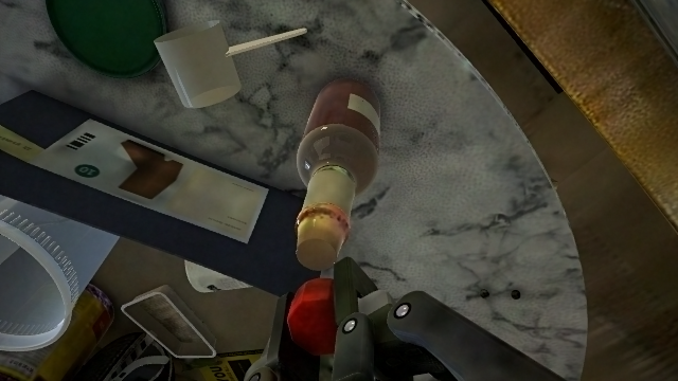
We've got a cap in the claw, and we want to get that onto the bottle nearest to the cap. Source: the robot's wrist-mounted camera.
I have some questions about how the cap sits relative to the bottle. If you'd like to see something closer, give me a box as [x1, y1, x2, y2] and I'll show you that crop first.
[240, 200, 420, 380]
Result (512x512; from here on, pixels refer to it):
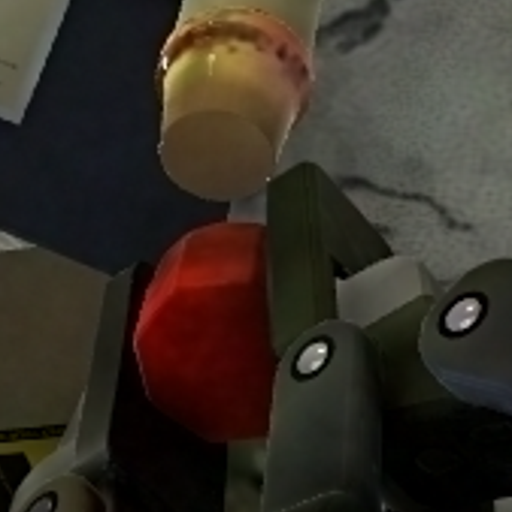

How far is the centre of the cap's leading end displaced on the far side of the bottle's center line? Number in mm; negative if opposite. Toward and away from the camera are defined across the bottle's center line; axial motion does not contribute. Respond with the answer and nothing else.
+1

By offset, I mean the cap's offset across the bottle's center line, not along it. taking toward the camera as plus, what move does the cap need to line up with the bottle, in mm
+1 mm

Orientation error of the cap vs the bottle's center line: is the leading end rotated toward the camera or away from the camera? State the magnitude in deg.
12° away
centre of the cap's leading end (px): (240, 299)
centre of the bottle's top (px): (217, 156)
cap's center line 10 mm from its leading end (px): (233, 343)
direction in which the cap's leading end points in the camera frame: [0.06, -0.33, 0.94]
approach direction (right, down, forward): [0.10, -0.52, 0.85]
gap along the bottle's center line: 27 mm
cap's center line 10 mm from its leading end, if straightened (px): (230, 355)
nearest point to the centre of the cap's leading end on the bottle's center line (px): (189, 282)
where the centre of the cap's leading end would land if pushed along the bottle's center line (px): (262, 172)
